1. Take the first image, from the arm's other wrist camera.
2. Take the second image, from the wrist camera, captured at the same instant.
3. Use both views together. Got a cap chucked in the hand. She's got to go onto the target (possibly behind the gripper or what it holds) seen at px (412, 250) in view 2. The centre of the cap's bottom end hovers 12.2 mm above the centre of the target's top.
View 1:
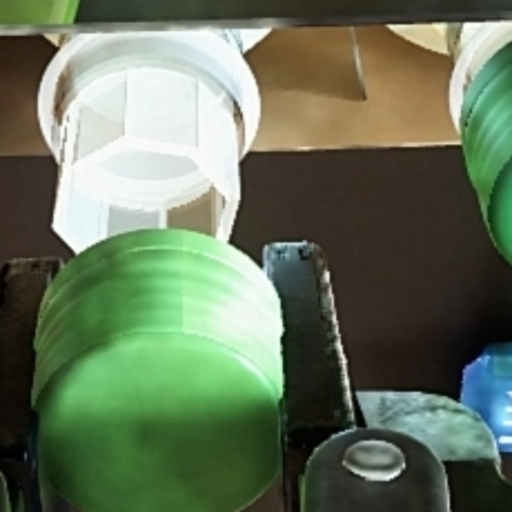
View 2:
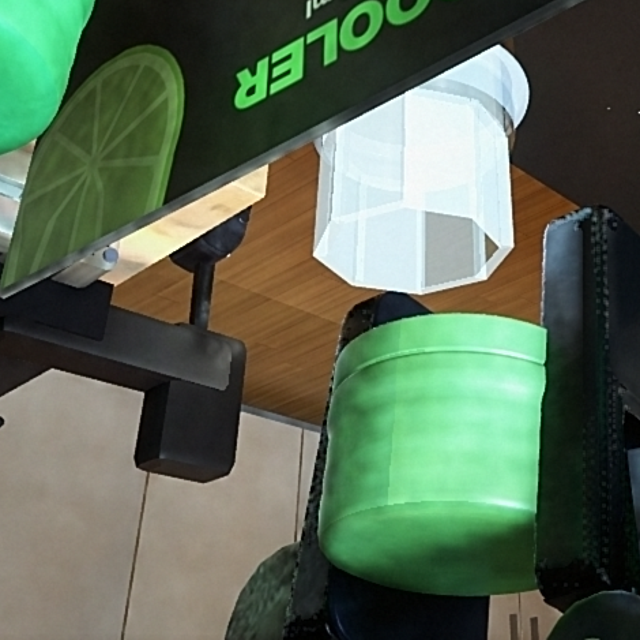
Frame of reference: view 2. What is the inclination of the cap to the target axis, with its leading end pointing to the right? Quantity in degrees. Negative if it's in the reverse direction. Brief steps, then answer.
Leading end at (465,377)
10 mm back along its center line: (461,476)
If it were straight, that would be at (467,480)
The difference has a component of 6.6 px to the left
At about 10.64 px/mm, that's 6.6 / 10.64 = 0.6 mm
Its back end leans asin(0.6 / 10) = 3° that way, so its leading end points to the right
So: 3

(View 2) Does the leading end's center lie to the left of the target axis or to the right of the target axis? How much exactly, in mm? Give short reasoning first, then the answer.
Leading end at (465,377), target at (412,250)
Gap along the axis ≈ 12.2 mm
Pushed straight on, it lands at (462,267)
Its miss has a component of 49.2 px to the right
Scale that way ≈ 9.45 px/mm
Offset = 49.2 / 9.45 = 5.2 mm
So: Right, 5.2 mm

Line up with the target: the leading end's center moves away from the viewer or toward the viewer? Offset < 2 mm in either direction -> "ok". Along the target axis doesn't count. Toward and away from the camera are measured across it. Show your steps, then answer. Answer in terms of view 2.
View 2: leading end at (465,377), target at (412,250)
View 1: leading end at (161,331), target at (145,212)
Let g be the gap along the axis, d the offset away from view 2's camera, and s the offset to the right in view 2
s ≈ 5.2 mm
In view 2 it looks 12.6 mm out along the axis: 0.88 g + 0.47 d - 0.01 s = 12.6
In view 1 it looks 2.1 mm across the axis (right is positive): -0.57 d + 0.82 s = 2.1
Solving: g = 12.3 mm, d = 3.8 mm
So: Toward

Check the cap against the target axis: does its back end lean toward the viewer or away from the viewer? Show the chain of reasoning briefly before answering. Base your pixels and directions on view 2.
If it were straight, the cap would be seen about 69° from end-on
It's seen about 64° from end-on
Its back end leans 69 - 64 = 5° toward the viewer, so its leading end points away from the viewer
So: Toward
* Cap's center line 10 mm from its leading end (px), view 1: (160,391)
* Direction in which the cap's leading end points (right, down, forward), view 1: [0.02, -0.52, 0.86]
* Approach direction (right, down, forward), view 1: [0.02, -0.61, 0.79]
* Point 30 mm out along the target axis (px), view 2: (410,562)
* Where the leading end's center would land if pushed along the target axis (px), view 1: (162,256)

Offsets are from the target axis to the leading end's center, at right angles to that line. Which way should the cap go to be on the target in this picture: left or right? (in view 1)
left
